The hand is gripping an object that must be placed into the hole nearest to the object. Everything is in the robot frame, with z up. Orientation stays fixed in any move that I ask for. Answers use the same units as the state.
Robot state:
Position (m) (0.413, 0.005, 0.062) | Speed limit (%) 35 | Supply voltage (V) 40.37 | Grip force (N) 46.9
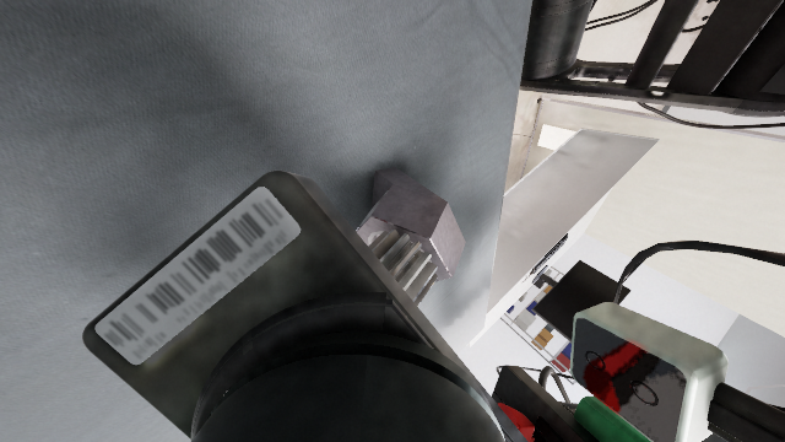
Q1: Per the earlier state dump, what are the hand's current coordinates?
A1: (0.413, 0.005, 0.062)
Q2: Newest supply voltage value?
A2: 40.37 V
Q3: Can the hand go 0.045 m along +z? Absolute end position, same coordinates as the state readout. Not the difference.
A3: (0.413, 0.005, 0.107)
